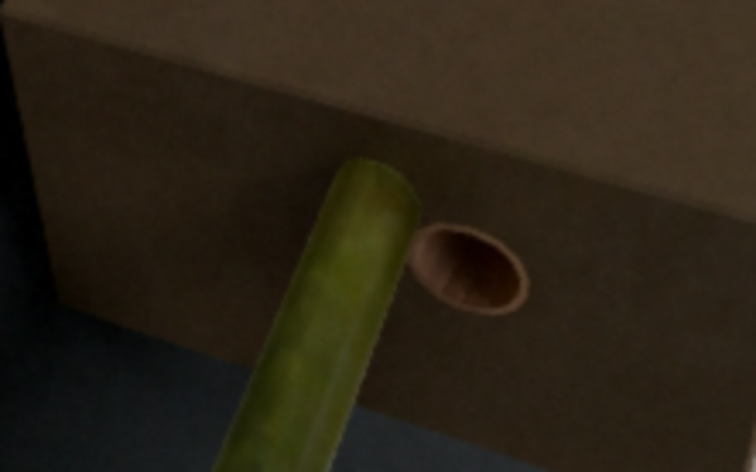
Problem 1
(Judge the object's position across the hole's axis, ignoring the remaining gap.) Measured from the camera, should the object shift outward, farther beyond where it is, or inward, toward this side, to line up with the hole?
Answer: Outward
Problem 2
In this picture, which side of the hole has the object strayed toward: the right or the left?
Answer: It has strayed toward the left.
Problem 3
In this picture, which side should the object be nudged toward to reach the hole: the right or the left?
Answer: It should be nudged toward the right.
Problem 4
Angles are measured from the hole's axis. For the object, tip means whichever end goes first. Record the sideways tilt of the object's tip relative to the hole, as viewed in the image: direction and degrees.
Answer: Left, 5°
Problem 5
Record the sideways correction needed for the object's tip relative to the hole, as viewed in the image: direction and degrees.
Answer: Right, 5°
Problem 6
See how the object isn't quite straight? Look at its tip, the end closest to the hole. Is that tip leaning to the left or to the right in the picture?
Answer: Left
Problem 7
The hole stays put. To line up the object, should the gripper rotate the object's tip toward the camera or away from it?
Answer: Rotate the tip 3° toward the camera.
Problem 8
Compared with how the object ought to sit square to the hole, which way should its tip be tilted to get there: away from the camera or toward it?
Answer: Toward it
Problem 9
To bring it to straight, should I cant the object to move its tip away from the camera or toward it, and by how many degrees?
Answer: Tip toward the camera, 3°
